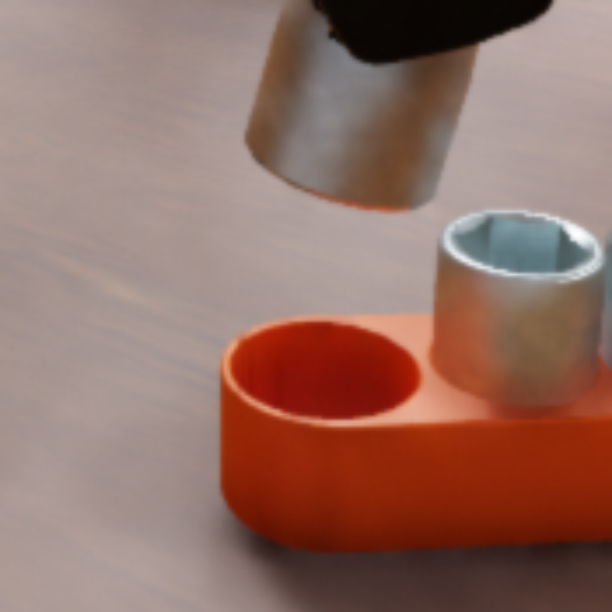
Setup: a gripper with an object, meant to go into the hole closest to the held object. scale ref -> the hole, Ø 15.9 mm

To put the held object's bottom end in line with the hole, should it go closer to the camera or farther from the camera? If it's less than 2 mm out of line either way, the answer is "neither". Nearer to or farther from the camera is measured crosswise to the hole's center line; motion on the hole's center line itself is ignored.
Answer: Farther
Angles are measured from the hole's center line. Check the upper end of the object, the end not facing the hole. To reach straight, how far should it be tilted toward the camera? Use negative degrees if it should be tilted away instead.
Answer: 3°
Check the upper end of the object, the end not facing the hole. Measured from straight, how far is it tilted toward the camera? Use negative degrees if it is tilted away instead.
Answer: -3°
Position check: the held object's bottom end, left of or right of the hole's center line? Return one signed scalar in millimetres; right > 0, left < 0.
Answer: 0.5
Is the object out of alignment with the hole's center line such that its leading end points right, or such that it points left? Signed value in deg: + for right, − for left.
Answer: -14
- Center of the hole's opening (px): (324, 367)
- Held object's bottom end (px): (337, 169)
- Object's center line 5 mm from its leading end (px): (354, 112)
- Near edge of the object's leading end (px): (337, 205)
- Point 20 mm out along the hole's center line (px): (333, 145)
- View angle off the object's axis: 71°
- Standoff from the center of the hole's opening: 19.3 mm
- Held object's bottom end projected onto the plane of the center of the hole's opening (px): (329, 387)
